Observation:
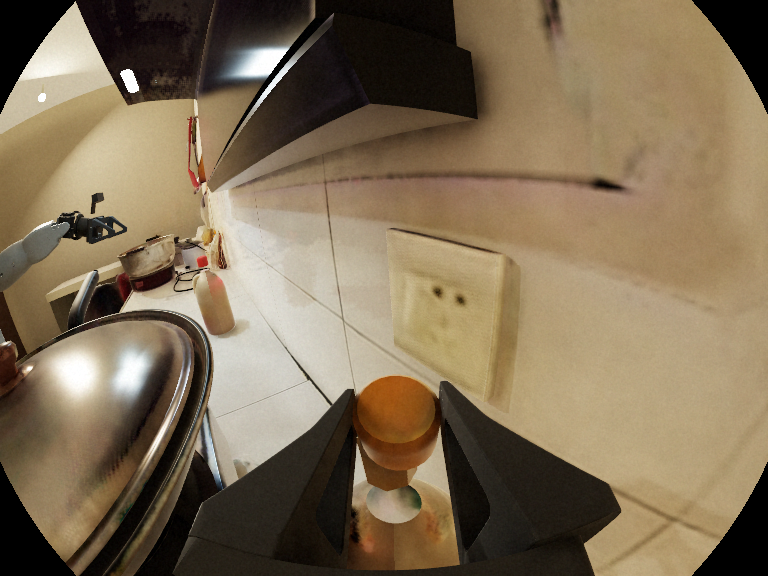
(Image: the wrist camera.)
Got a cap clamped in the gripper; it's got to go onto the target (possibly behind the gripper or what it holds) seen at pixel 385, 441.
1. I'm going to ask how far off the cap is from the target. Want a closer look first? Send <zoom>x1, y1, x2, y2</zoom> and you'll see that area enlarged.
<zoom>340, 330, 490, 480</zoom>
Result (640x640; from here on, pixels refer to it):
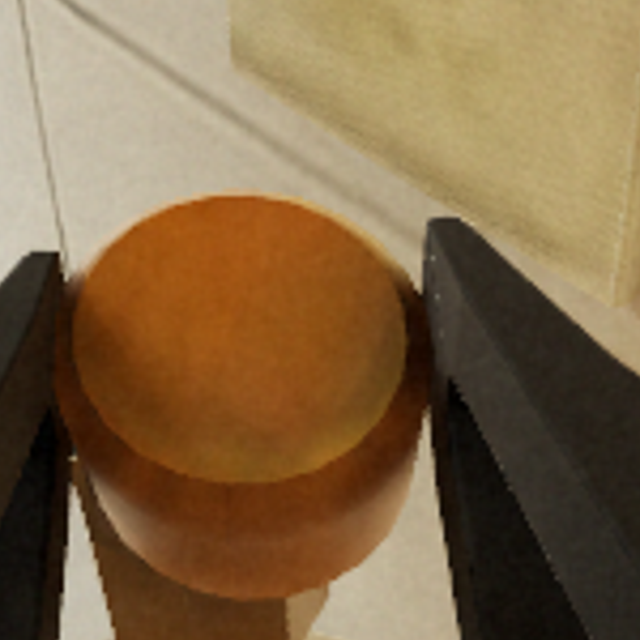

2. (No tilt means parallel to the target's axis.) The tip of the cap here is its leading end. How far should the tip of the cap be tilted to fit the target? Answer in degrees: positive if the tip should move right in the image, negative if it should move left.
+1.9°

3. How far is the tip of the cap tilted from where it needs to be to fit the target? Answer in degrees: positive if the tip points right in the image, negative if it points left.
-1.9°

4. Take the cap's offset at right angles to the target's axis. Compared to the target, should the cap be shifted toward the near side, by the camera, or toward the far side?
Toward the far side, 3.1 mm.

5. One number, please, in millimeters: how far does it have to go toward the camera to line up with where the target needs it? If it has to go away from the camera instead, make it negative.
-3.1 mm

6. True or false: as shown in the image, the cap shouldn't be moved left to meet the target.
False

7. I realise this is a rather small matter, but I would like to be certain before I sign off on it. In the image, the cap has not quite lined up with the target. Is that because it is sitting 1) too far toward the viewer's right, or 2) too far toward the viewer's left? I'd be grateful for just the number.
1

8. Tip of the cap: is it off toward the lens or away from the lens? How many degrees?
Away from the lens, 17.6°

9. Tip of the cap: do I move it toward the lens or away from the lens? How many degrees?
Toward the lens, 17.6°

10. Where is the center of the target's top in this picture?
(195, 473)

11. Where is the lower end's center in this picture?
(252, 450)

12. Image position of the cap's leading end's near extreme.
(267, 601)

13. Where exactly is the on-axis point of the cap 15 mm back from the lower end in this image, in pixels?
(255, 394)

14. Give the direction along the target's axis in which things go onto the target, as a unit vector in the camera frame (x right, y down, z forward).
[0.08, 0.92, 0.37]

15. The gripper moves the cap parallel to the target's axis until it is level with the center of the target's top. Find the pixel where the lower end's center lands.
(255, 489)

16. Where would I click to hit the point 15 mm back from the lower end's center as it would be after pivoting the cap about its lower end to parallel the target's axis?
(244, 356)
